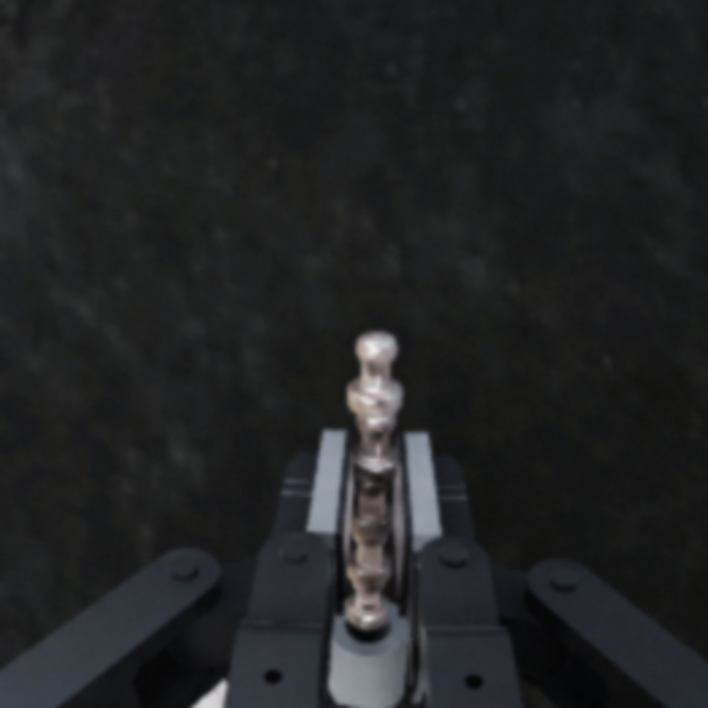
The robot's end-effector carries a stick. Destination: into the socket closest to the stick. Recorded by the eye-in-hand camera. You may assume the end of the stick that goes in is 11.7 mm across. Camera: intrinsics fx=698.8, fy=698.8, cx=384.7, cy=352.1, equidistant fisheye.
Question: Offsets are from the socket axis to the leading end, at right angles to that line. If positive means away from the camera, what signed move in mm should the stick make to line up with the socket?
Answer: -1.7 mm

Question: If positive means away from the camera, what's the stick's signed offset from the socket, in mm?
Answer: +1.7 mm
